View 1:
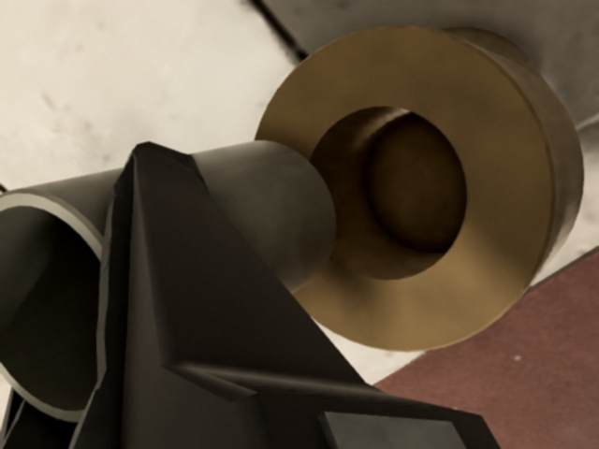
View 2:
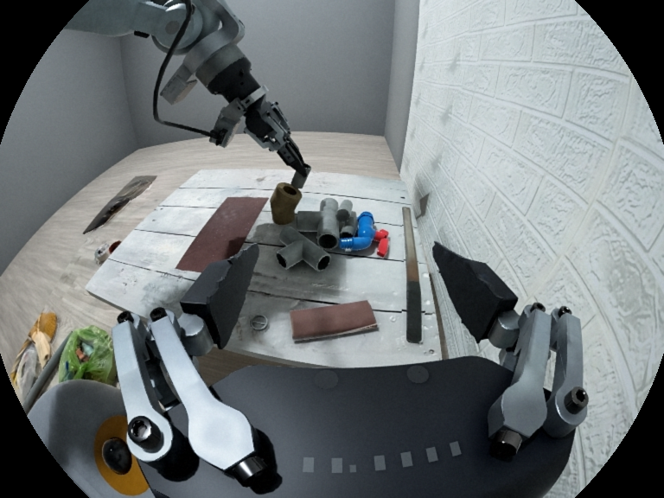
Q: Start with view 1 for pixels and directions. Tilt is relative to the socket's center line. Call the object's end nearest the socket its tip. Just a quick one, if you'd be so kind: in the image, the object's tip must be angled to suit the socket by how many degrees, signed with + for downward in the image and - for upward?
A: +5°
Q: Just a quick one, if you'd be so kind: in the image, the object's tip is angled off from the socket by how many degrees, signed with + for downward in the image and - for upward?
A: -5°
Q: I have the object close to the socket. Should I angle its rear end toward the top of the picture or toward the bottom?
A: Top
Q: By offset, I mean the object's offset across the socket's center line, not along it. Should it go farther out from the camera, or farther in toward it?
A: Farther in toward the camera, 14.1 mm.
